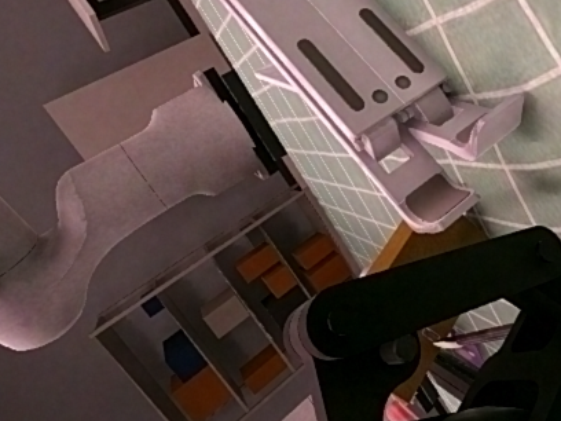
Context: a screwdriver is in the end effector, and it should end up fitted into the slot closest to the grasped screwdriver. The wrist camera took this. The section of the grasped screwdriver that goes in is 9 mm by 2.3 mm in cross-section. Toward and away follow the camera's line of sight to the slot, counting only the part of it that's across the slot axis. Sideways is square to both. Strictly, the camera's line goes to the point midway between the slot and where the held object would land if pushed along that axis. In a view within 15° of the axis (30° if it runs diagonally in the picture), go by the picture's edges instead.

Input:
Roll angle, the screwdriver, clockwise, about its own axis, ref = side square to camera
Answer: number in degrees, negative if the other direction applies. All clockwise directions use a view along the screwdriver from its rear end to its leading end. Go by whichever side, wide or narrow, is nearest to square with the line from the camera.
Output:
28

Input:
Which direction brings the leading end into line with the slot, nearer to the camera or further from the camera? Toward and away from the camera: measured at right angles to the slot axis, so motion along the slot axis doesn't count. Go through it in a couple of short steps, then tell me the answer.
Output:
Leading end at (438, 345), slot at (431, 335)
Gap along the axis ≈ 7.6 mm
Pushed straight in, it lands at (431, 340)
Its miss has a component of 2.9 px further from the camera
Scale that way ≈ 1.49 px/mm
Offset = 2.9 / 1.49 = 1.9 mm
Answer: Nearer

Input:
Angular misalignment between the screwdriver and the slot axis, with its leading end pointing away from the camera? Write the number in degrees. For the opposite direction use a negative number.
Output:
15

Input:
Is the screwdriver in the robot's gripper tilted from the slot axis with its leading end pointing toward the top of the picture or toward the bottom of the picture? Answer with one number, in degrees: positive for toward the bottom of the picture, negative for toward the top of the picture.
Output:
17

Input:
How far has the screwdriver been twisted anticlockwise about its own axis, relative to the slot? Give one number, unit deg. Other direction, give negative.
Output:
10
